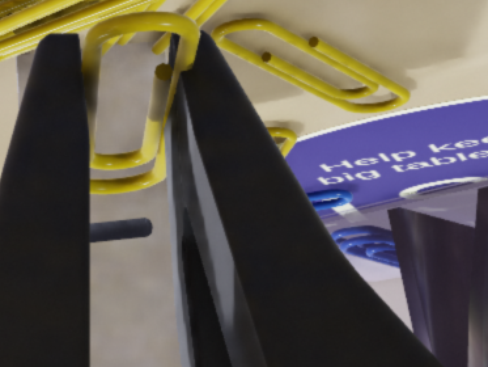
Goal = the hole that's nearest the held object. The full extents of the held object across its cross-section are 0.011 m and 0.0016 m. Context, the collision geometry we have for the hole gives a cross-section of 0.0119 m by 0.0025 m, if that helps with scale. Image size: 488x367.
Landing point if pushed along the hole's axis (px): [129, 268]
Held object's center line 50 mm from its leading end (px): [133, 20]
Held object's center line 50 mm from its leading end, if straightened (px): [79, 21]

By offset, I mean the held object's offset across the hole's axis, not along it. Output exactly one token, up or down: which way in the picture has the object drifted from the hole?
down

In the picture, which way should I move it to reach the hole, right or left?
left
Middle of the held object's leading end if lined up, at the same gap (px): [86, 144]

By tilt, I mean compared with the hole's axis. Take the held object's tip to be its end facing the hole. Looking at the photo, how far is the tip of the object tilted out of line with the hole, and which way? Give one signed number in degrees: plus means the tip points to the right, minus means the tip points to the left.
-5°

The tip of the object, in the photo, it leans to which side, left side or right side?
left

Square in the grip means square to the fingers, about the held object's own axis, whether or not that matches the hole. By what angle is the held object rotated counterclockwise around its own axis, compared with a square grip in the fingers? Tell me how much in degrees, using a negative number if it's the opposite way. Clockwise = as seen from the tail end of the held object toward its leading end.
2
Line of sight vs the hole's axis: 13 degrees

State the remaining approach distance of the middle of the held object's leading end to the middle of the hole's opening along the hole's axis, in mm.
Hard to tell when looking along the axis: about 34 to 56 mm. A side view would settle it.
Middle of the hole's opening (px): [107, 231]
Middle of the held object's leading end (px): [113, 187]
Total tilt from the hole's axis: 5 degrees
